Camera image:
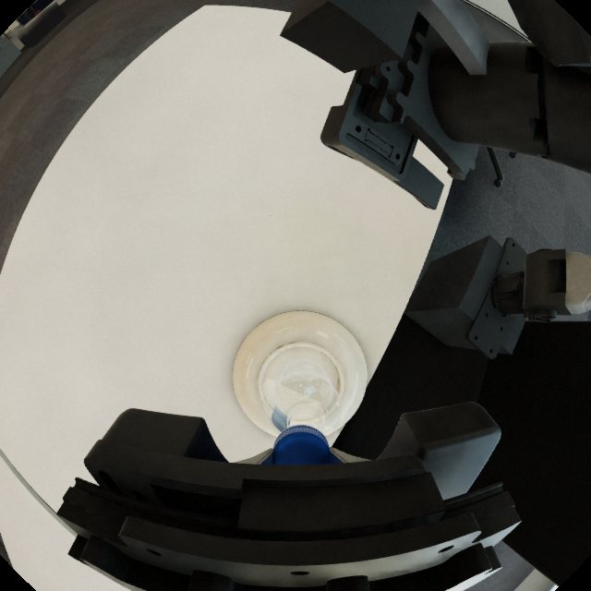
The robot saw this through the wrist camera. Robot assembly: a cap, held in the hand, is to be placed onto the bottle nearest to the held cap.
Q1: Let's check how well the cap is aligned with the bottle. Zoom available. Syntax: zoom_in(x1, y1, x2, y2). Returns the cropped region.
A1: zoom_in(240, 400, 340, 500)
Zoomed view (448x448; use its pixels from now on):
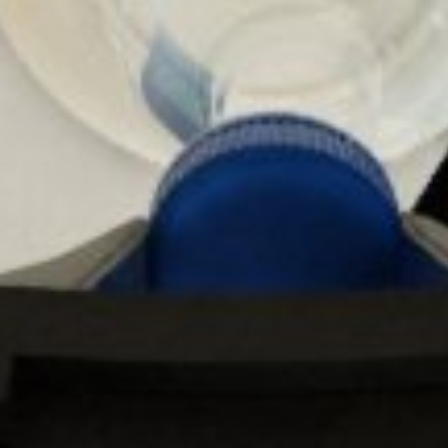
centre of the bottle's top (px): (295, 129)
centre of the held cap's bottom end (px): (275, 224)
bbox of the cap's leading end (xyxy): [151, 111, 398, 331]
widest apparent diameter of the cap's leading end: 247 px
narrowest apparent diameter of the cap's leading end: 220 px
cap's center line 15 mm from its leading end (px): (273, 265)
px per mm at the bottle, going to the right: 6.4
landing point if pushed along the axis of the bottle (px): (270, 125)
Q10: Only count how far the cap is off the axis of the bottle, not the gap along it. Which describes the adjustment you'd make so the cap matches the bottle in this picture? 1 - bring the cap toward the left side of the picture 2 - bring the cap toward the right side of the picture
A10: 2
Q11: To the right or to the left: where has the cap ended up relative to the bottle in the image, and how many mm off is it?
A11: To the left, 3.8 mm
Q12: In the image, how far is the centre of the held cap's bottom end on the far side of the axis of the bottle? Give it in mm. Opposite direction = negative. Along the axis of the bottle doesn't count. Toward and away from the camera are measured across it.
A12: -1.1
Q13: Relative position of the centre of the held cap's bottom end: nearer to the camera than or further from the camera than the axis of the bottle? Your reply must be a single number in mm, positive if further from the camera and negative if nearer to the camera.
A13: -1.1
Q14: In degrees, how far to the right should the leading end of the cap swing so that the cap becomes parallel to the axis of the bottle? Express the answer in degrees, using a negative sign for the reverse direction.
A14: -1
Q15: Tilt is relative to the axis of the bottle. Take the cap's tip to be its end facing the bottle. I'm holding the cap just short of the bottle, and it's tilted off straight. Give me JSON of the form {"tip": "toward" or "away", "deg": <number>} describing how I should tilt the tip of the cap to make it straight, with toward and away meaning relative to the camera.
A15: {"tip": "toward", "deg": 8}
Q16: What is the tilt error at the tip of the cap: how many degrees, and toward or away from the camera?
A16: 8° away from the camera
